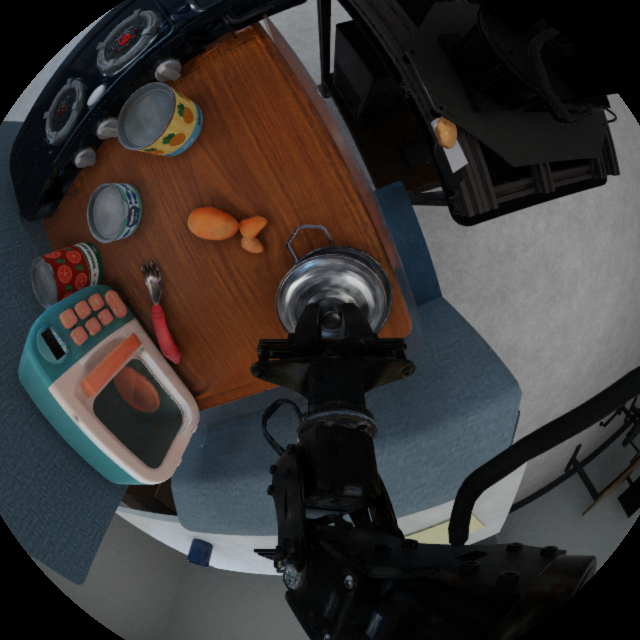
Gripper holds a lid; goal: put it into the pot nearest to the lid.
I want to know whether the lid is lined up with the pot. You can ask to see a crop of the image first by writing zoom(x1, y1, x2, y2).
zoom(220, 150, 450, 380)
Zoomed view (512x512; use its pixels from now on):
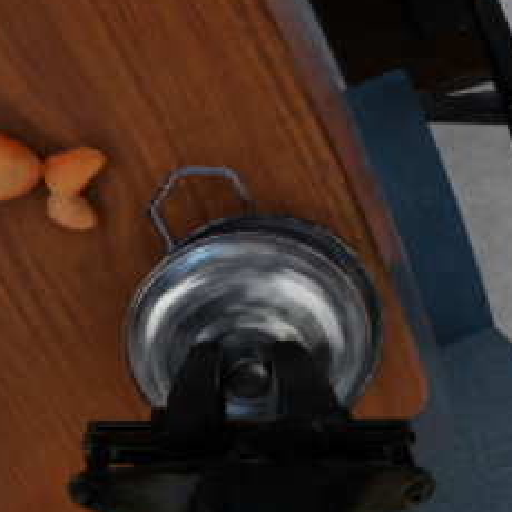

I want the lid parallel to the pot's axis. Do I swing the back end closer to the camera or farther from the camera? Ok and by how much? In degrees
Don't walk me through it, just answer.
8 degrees closer

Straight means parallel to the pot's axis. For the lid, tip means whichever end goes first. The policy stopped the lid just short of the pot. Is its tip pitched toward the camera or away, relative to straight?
Its tip is pitched toward the camera.

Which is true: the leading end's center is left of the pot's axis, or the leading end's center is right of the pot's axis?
left

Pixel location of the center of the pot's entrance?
(261, 337)

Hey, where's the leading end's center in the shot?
(249, 348)

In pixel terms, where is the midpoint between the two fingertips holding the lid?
(247, 367)

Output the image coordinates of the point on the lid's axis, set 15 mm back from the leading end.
(249, 368)

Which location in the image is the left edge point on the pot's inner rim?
(141, 347)

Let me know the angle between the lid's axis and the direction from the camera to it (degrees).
30

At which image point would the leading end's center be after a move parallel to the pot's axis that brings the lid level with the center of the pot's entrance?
(249, 340)
